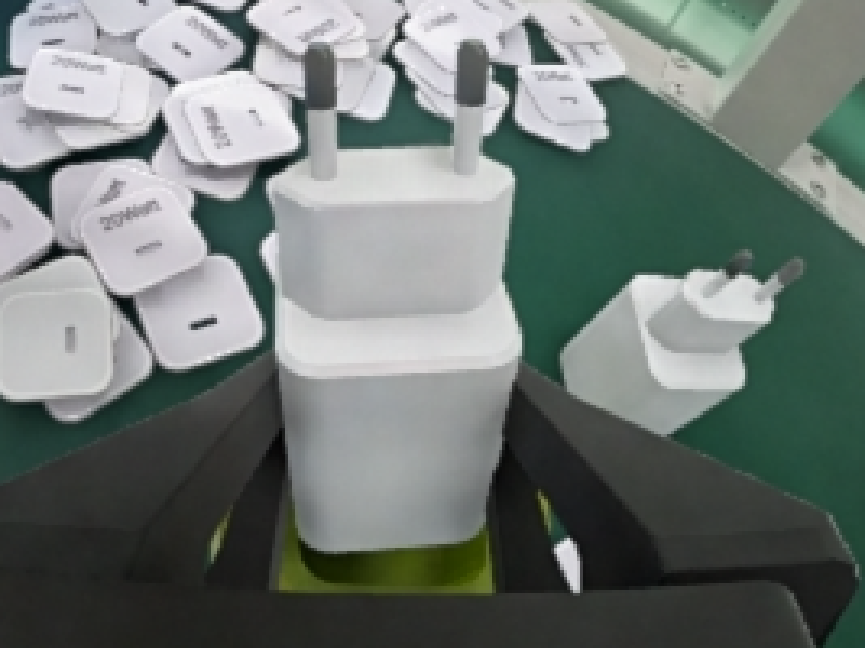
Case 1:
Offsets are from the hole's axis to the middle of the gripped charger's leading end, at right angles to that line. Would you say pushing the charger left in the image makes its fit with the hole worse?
Yes

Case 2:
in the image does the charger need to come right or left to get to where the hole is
right

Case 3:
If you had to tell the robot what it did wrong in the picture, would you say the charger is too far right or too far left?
I'd say it's too far left.

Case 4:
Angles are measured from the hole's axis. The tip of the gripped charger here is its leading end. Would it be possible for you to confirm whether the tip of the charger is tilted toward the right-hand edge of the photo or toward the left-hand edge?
It is tilted toward the right-hand edge.

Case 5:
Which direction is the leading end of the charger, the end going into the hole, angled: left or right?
right

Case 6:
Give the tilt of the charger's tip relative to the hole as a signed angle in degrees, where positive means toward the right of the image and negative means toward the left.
+12.1°

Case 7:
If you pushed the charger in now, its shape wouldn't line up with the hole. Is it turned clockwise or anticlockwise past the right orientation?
It's turned anticlockwise past it.

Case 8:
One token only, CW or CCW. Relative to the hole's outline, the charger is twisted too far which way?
CCW

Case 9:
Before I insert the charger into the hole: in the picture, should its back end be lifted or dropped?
Dropped

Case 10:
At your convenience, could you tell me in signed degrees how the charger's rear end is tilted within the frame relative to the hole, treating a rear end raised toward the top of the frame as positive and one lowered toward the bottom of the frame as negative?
+19.9°

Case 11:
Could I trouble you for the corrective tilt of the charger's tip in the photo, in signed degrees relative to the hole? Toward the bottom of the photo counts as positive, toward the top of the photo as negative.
-19.9°

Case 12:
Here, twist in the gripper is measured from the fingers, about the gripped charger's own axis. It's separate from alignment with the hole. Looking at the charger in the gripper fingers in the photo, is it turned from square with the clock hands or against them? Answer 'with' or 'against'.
against
